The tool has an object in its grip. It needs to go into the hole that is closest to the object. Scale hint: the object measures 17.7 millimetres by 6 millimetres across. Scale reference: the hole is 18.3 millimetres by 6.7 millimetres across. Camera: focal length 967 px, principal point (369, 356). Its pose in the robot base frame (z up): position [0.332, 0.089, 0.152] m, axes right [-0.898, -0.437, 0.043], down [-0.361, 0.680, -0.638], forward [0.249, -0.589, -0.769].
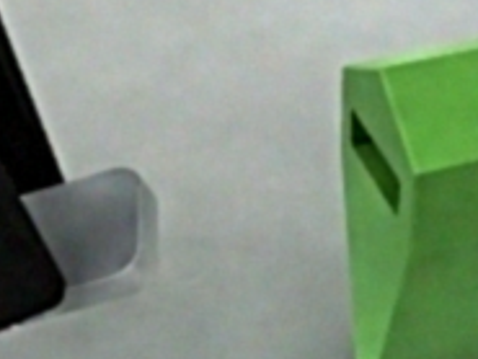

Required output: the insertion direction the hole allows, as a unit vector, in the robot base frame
[-0.67, -0.74, 0.00]
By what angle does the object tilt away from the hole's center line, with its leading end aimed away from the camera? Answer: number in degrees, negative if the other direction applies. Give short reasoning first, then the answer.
If it were straight, the object would be seen about 85° from end-on
It's seen about 113° from end-on
Its back end leans 113 - 85 = 28° farther from the camera, so its leading end points closer to the camera
=> -28
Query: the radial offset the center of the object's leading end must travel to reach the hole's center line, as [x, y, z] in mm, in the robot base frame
[1.7, -1.5, -0.2]
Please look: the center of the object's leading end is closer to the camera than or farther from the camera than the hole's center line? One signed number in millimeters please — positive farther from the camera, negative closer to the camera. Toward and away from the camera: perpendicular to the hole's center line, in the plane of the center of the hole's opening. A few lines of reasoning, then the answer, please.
Leading end at (150, 223), hole at (374, 161)
Gap along the axis ≈ 33.0 mm
Pushed straight in, it lands at (380, 170)
Its miss has a component of 4.1 px closer to the camera
Scale that way ≈ 2.28 px/mm
Offset = 4.1 / 2.28 = 1.8 mm
=> -1.8
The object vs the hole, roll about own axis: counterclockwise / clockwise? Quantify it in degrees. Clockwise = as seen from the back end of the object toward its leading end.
Clockwise, 10°
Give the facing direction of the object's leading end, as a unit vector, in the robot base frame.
[-0.82, -0.44, 0.35]
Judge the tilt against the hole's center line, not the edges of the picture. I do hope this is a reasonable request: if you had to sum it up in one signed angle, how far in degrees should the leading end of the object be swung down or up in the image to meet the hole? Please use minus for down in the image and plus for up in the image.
-3°
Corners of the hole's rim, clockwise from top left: (351, 106), (400, 182), (397, 219), (350, 143)
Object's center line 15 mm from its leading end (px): (51, 252)
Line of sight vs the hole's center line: 71°
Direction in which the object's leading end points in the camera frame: [0.95, -0.23, -0.22]
